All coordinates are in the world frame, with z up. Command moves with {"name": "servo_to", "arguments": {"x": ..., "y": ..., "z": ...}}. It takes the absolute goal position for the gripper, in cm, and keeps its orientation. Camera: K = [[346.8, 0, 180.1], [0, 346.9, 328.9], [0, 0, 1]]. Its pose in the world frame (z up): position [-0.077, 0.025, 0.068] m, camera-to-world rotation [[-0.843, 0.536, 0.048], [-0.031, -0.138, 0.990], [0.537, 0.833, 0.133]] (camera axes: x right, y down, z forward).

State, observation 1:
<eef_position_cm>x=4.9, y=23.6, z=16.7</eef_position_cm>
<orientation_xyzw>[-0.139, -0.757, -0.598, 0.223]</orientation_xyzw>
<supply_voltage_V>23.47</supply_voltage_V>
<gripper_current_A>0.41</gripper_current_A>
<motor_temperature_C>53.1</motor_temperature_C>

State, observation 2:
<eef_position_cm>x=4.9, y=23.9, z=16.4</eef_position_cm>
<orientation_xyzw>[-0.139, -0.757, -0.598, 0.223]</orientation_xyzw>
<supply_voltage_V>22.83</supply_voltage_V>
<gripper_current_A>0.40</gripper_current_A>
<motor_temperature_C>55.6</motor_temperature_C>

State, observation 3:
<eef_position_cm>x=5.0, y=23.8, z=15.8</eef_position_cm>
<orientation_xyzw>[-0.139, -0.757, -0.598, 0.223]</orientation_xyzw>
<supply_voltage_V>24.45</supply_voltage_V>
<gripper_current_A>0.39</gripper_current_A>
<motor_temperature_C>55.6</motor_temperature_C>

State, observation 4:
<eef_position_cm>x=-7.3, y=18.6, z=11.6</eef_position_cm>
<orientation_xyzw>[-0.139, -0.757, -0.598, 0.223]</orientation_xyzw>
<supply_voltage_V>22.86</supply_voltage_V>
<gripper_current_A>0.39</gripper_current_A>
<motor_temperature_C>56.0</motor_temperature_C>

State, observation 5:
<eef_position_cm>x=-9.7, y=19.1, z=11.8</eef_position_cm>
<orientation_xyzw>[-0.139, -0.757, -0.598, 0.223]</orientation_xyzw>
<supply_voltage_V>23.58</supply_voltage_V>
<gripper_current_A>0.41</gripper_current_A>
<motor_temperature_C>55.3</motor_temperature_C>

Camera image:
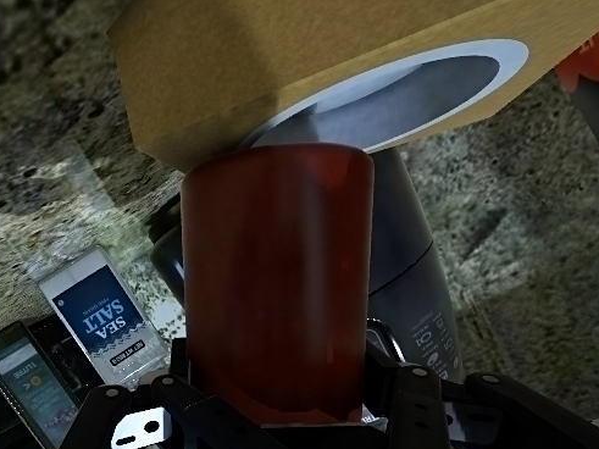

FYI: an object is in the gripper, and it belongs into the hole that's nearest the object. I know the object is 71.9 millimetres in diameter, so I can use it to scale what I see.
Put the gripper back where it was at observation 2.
{"name": "servo_to", "arguments": {"x": 4.9, "y": 23.9, "z": 16.4}}
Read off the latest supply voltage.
23.58 V
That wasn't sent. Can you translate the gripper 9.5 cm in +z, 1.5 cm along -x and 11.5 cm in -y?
{"name": "servo_to", "arguments": {"x": -11.2, "y": 7.6, "z": 21.3}}
